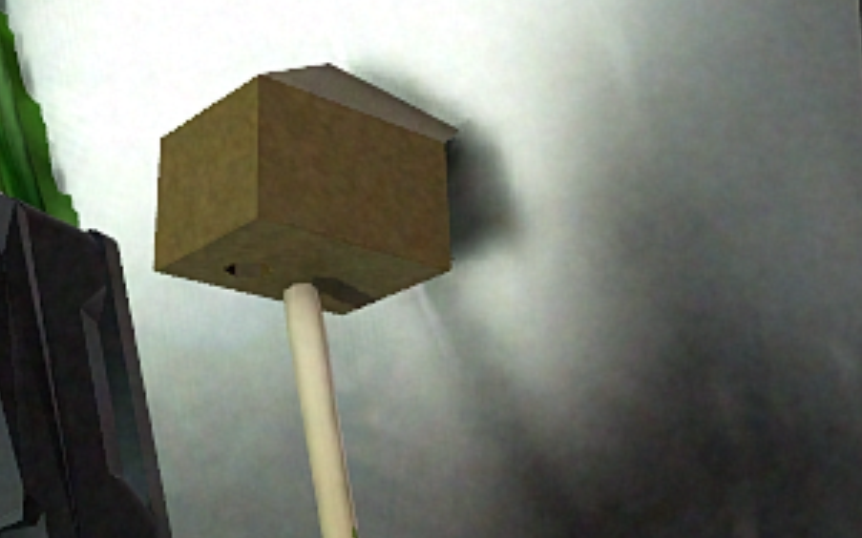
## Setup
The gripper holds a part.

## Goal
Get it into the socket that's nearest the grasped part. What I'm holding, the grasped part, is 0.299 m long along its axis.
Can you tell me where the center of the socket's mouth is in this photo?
(249, 269)

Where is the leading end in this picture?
(299, 284)

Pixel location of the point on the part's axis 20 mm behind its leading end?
(315, 385)

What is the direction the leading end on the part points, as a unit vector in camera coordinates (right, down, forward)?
[-0.21, -0.85, 0.48]

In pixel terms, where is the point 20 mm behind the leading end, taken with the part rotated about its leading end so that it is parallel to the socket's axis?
(299, 390)

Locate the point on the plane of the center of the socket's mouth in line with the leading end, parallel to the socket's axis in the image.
(299, 268)

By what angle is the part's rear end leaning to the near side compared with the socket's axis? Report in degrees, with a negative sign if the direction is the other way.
5

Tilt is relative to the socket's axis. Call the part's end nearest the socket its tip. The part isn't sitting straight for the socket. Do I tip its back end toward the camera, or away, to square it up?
Away
